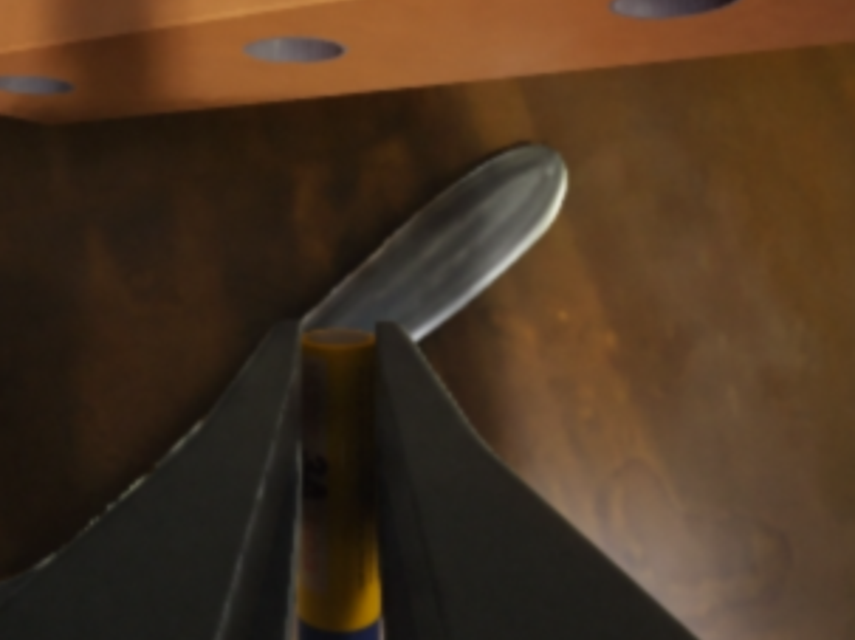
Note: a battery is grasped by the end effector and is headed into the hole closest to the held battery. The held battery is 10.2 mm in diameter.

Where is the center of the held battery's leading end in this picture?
(337, 336)
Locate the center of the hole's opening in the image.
(295, 50)
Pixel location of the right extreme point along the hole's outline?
(343, 50)
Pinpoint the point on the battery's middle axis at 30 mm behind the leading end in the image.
(338, 582)
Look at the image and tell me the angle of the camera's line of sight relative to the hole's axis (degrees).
76°
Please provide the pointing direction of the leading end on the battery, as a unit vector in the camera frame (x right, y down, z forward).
[0.00, -1.00, 0.02]
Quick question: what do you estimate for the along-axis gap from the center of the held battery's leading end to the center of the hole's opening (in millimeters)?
35 mm
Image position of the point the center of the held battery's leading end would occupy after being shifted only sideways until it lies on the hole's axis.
(293, 338)
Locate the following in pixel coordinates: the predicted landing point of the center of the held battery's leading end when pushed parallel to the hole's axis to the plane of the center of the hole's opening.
(337, 60)
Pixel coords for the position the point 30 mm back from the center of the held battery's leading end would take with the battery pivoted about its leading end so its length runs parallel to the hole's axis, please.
(338, 600)
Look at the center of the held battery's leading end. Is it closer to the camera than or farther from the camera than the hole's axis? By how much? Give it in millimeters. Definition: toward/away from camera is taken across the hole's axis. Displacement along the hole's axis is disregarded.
Farther, 5 mm
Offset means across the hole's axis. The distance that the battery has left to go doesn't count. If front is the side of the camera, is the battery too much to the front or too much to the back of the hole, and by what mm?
Too much to the back, 5 mm.
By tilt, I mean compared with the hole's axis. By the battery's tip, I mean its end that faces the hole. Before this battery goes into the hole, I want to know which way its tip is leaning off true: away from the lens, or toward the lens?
Toward the lens
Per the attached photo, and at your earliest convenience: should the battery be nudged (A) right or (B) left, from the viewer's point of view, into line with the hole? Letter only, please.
B
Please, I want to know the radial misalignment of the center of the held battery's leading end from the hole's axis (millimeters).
8 mm
